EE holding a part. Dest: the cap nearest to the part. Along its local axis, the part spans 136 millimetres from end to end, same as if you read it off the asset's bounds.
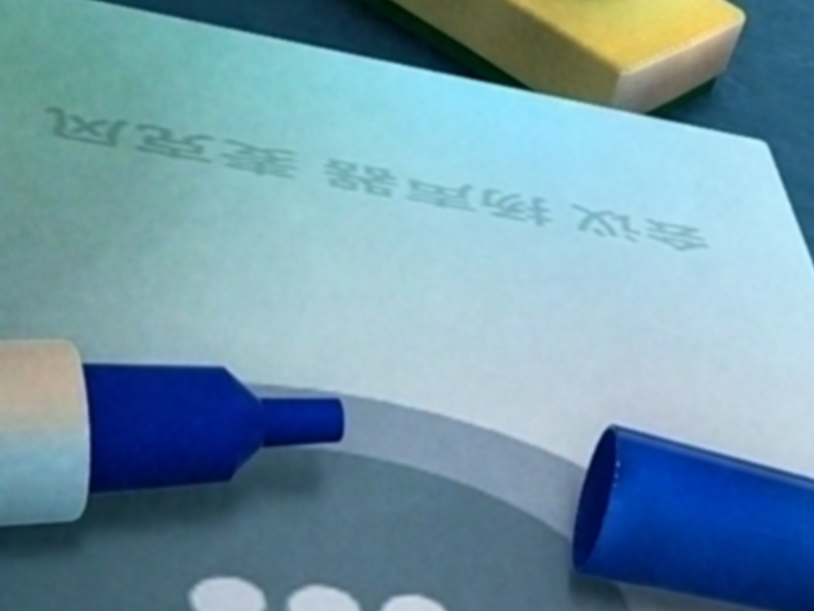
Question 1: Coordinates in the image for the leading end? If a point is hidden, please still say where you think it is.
[337, 419]

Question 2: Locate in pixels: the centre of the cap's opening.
[593, 498]

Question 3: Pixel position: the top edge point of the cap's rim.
[610, 428]

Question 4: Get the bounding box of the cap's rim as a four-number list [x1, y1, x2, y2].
[573, 428, 615, 567]

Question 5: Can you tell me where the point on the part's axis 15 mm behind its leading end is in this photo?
[163, 426]

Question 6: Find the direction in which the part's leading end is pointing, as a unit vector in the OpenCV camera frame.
[0.88, -0.04, 0.47]

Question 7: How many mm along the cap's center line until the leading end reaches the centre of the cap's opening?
24 mm

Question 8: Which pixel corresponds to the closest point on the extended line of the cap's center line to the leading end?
[333, 436]

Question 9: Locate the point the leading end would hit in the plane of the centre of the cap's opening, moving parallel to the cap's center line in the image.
[600, 482]

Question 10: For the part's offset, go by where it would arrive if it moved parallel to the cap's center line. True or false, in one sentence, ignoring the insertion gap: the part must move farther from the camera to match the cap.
True, it must move farther from the camera.

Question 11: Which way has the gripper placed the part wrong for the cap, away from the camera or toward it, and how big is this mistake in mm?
Toward the camera, 1 mm.

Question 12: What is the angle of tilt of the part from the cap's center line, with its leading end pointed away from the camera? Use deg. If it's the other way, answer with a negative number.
16.2

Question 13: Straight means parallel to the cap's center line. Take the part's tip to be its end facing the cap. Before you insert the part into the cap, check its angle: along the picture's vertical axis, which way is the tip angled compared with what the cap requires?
Up

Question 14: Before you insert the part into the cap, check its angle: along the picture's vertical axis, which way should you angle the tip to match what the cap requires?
Down
